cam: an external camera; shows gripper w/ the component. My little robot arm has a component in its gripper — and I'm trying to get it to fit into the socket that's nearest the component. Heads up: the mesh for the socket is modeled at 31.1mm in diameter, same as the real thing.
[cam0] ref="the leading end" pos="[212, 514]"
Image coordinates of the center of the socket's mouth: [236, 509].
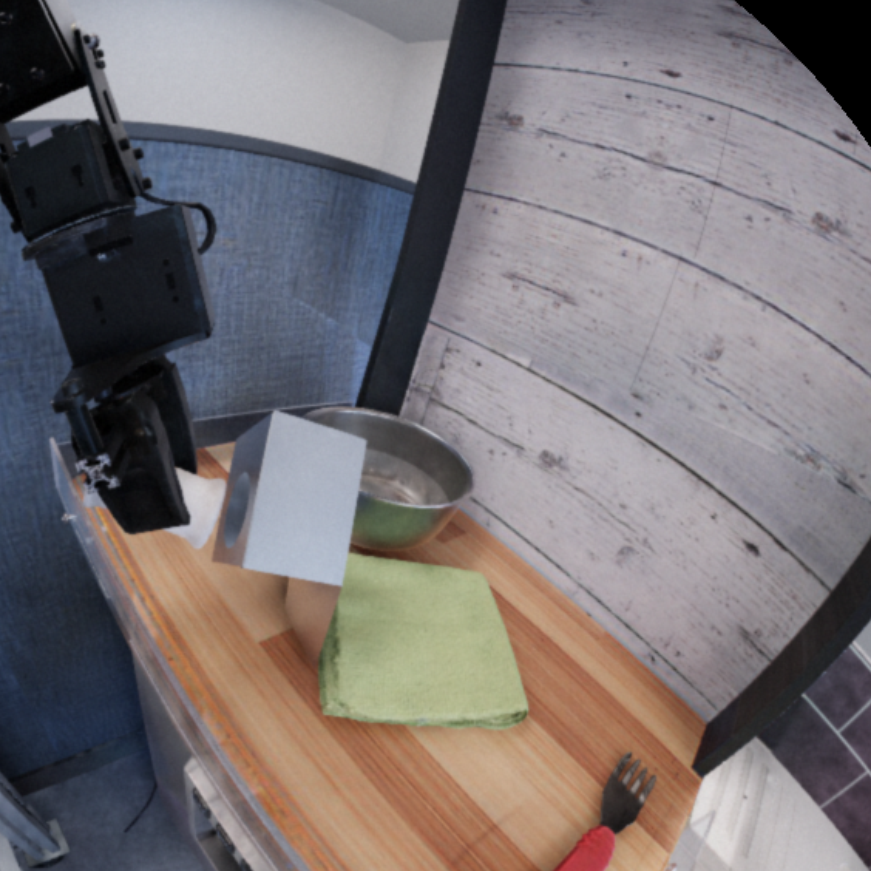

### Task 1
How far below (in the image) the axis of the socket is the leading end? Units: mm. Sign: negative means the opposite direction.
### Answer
4

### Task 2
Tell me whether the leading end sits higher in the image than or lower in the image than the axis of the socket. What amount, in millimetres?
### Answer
Lower, 4 mm

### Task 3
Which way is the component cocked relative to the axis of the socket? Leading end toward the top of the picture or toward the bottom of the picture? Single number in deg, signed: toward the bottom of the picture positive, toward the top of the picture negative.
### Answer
8

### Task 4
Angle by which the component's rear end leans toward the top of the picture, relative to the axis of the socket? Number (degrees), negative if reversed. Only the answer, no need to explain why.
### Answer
8

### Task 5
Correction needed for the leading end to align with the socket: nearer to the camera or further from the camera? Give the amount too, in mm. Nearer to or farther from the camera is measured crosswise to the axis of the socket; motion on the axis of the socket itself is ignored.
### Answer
Unclear from this view: probably between 9 mm nearer and 2 mm further. A closer look or another angle would help.
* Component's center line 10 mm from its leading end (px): [189, 506]
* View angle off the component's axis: 80°
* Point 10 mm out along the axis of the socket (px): [212, 504]
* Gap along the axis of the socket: 8 mm
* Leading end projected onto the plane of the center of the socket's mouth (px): [230, 519]
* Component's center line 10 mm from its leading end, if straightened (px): [188, 509]
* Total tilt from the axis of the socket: 8°
